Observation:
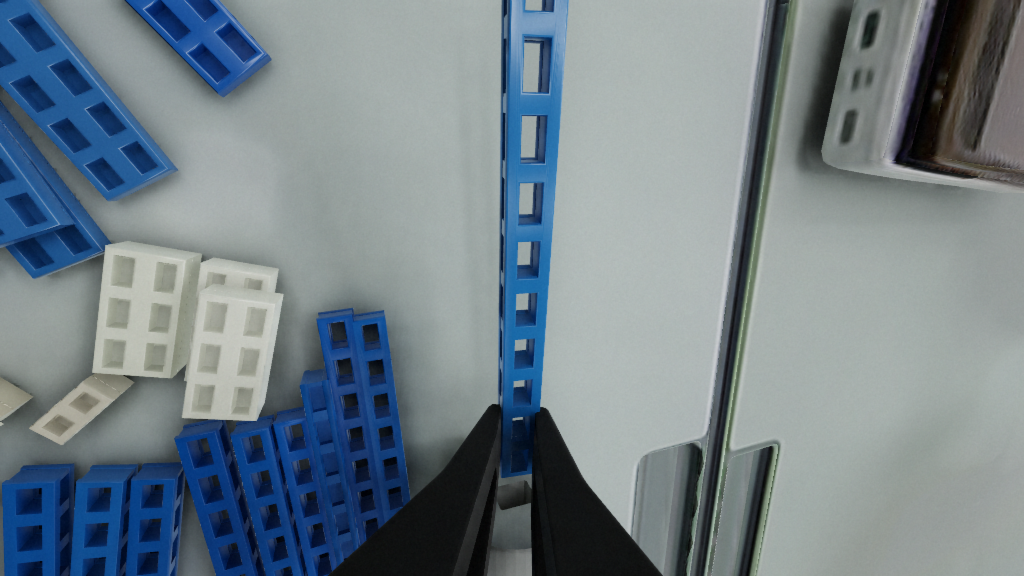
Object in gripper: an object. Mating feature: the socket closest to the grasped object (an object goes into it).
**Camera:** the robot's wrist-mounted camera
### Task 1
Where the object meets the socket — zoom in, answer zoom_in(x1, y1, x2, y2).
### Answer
zoom_in(380, 310, 630, 560)
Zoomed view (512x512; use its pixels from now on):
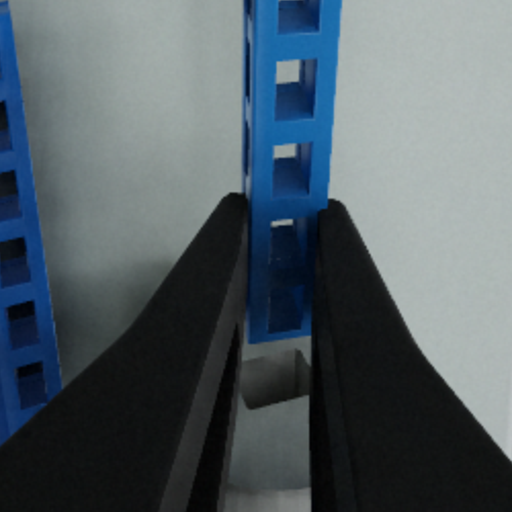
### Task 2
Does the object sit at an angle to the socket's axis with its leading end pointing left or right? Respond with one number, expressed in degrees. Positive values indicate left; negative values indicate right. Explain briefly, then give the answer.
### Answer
Leading end at (278, 317)
30 mm back along its center line: (285, 144)
If it were straight, that would be at (283, 116)
The difference has a component of 2.1 px right
At about 7.92 px/mm, that's 2.1 / 7.92 = 0.3 mm
Its rear end leans asin(0.3 / 30) = 1° that way, so its leading end points left
=> 1
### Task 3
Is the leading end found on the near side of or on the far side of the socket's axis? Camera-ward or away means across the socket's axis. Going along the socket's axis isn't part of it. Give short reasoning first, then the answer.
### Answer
Leading end at (278, 317), socket at (274, 377)
Gap along the axis ≈ 12.4 mm
Pushed straight in, it lands at (276, 393)
Its miss has a component of 15.4 px to the near side
Scale that way ≈ 5.17 px/mm
Offset = 15.4 / 5.17 = 3.0 mm
=> near side
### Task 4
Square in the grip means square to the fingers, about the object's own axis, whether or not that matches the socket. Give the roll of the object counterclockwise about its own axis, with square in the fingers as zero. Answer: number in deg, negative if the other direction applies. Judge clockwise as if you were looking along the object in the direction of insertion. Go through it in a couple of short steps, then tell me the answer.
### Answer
Across its leading end, its midline runs from (243, 322) to (313, 312)
Square in the fingers, that would run from (243, 314) to (314, 319)
So it's rolled about 14° counterclockwise
=> 14
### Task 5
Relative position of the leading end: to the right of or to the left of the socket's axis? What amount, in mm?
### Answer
right, 0.3 mm
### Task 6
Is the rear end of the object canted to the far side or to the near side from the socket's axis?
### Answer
near side
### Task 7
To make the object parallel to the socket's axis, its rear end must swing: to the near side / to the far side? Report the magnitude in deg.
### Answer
far side, 13 deg
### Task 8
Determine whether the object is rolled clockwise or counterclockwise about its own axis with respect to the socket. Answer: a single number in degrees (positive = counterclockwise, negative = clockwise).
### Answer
-9
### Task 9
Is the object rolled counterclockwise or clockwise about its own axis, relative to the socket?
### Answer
clockwise
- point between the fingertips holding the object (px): (282, 232)
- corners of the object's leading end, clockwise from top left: (239, 299), (306, 290), (319, 336), (248, 346)
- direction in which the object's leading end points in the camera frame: [-0.02, 0.90, 0.44]
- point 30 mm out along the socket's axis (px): (279, 190)
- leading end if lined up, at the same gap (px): (276, 303)
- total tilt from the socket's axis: 13 deg
